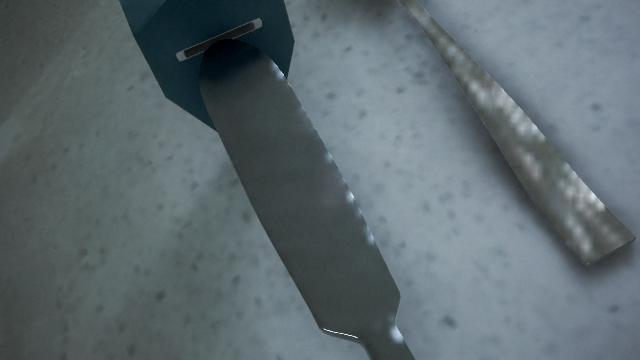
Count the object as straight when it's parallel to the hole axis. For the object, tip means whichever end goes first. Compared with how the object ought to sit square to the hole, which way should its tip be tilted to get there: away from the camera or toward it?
Away from the camera

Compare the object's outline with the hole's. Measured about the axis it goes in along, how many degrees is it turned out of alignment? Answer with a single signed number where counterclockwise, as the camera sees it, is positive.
-6.7 degrees

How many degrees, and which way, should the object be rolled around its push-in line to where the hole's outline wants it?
6.7° counterclockwise.

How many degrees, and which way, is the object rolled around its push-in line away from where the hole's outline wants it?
6.7° clockwise.
